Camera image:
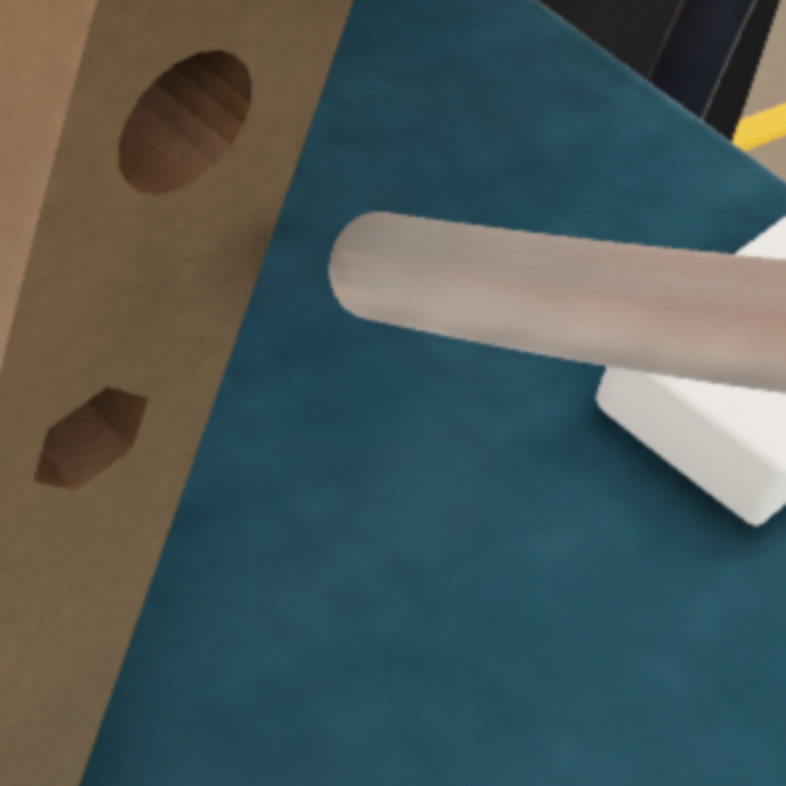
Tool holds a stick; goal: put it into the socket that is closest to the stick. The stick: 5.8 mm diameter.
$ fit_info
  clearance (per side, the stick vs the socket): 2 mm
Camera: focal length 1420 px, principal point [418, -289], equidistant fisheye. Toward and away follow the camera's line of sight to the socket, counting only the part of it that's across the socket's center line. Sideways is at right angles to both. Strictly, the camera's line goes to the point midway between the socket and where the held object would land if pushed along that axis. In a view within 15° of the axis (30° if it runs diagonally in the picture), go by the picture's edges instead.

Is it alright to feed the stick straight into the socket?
Not yet. Tilt the stick's rear end 19° down in the image and 22° away from the camera, pivoting on its leading end. Move the stick 2.4 mm towards the camera. Then push it straight in.
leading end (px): [362, 263]
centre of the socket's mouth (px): [186, 123]
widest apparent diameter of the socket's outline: 167 px
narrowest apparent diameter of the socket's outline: 101 px
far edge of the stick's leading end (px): [397, 281]
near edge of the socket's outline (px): [145, 89]
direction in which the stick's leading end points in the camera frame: [-0.71, 0.15, 0.69]
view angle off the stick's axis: 44°
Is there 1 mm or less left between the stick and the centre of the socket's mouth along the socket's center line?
no
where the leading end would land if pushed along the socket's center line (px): [206, 137]
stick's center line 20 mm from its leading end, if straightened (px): [658, 479]
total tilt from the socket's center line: 29°
